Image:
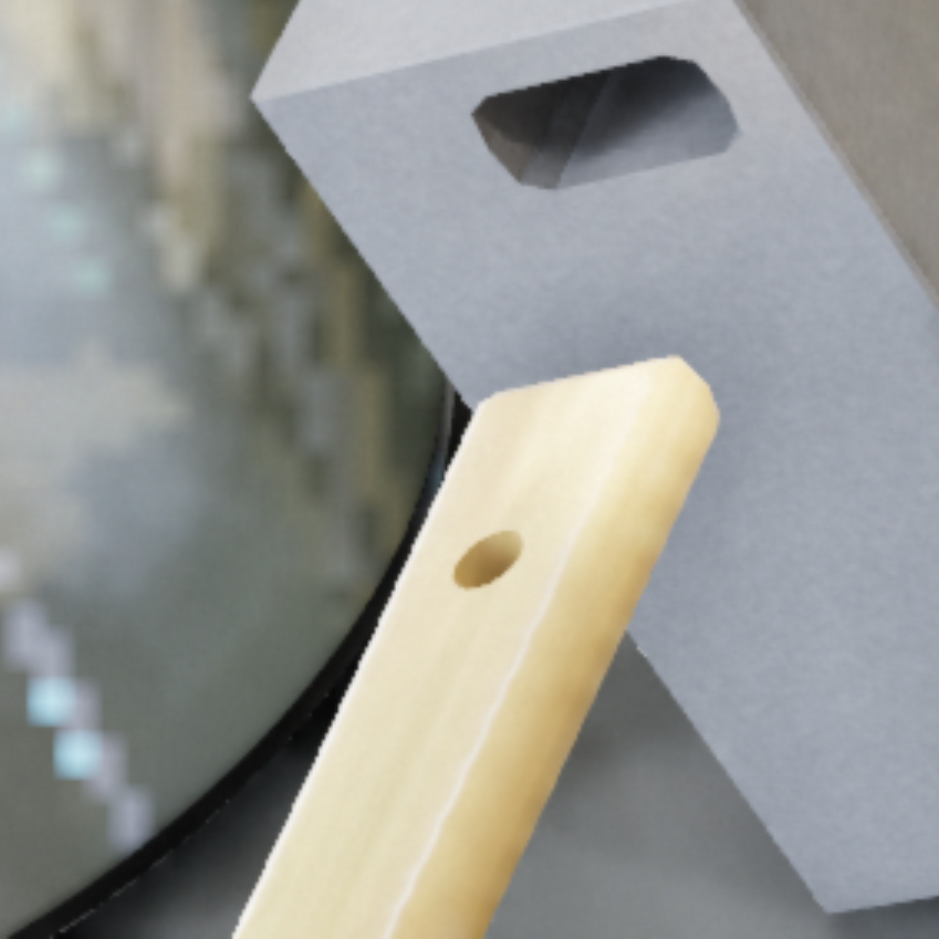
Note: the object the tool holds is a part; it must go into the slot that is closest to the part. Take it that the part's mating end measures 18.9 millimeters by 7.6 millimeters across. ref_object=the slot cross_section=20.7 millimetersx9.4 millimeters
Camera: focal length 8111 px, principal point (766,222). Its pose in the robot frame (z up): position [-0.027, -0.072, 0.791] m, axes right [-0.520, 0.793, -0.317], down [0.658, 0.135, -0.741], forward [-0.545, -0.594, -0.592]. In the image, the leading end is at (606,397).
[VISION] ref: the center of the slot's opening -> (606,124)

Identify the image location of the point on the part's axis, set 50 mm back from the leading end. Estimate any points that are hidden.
(366,907)
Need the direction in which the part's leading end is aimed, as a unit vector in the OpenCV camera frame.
[0.31, -0.67, 0.68]
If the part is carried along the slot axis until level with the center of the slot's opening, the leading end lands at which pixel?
(666,264)
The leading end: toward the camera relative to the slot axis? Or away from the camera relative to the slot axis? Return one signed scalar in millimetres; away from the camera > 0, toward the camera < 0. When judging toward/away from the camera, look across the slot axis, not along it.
10.8
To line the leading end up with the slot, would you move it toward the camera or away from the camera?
Toward
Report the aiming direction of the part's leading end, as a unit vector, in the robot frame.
[-0.97, -0.25, -0.01]
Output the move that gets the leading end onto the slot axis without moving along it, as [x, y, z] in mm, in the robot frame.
[0.0, 0.1, 13.5]
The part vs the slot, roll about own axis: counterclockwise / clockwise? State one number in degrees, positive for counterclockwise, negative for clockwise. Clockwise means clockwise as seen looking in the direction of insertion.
0
